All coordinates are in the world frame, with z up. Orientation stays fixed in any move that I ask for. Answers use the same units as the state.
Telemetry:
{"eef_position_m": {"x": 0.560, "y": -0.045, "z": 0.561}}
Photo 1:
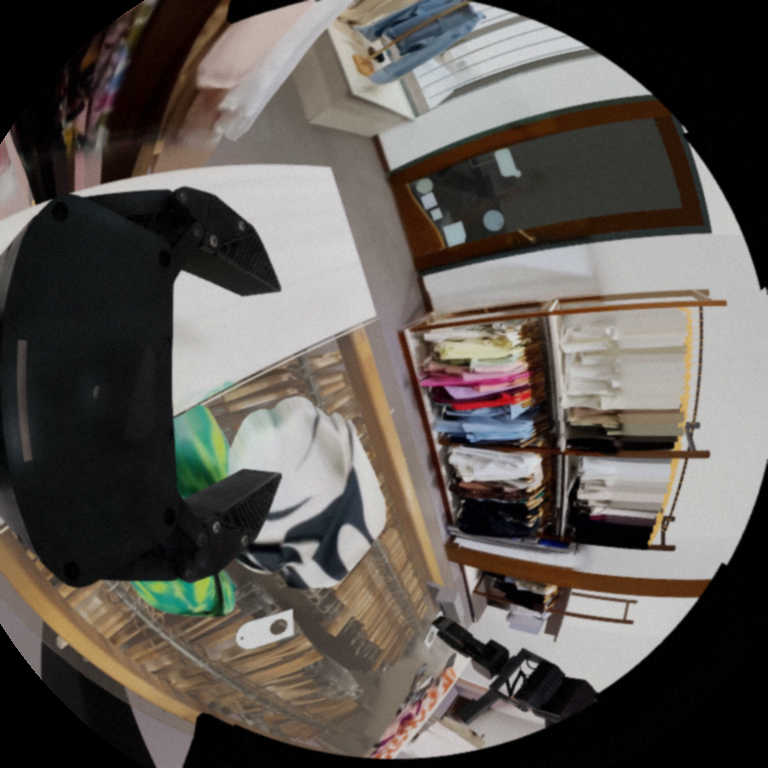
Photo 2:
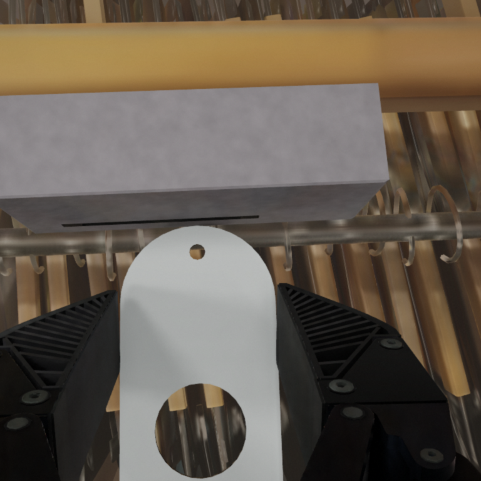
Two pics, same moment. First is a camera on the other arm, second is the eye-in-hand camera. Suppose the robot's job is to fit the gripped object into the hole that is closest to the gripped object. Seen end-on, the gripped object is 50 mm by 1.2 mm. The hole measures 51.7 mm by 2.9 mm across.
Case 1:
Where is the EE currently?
{"x": 0.560, "y": -0.045, "z": 0.561}
